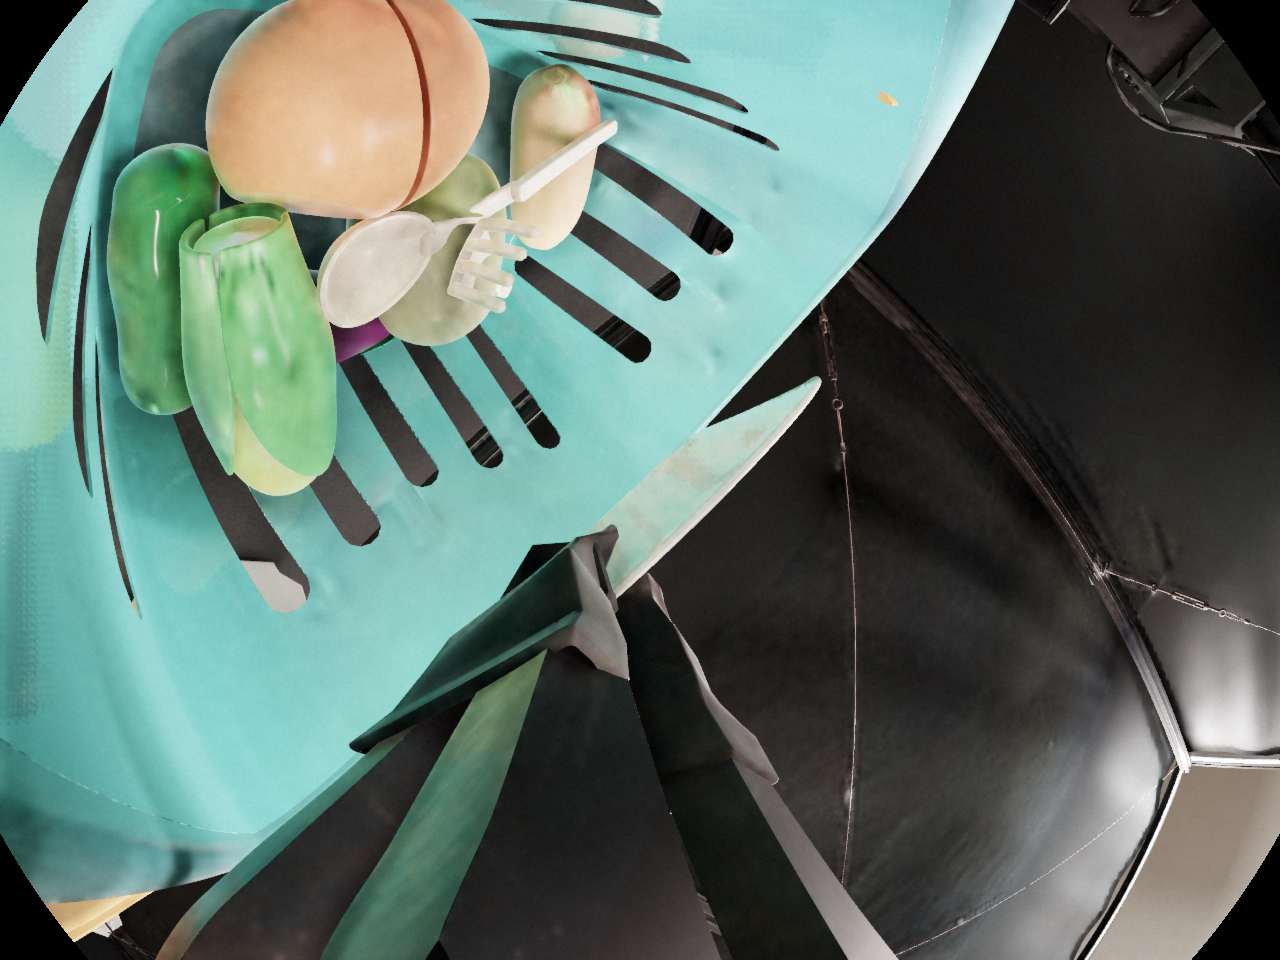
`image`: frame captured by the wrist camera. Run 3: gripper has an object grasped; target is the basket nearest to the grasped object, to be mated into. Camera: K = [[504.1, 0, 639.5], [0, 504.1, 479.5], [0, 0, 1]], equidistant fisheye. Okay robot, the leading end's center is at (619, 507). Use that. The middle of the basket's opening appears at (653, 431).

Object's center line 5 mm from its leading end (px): (635, 524)
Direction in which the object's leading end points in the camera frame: [-0.68, -0.73, 0.04]
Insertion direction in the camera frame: [-0.72, -0.69, 0.04]
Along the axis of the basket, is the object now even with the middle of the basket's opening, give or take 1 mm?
No
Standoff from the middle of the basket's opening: 7 mm
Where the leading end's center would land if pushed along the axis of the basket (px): (596, 485)
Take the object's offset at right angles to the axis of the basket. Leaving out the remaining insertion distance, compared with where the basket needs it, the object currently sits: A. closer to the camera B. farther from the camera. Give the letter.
A
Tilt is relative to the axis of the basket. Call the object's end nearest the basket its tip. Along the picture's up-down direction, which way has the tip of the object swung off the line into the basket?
Upward
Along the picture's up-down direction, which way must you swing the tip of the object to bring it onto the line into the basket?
Downward
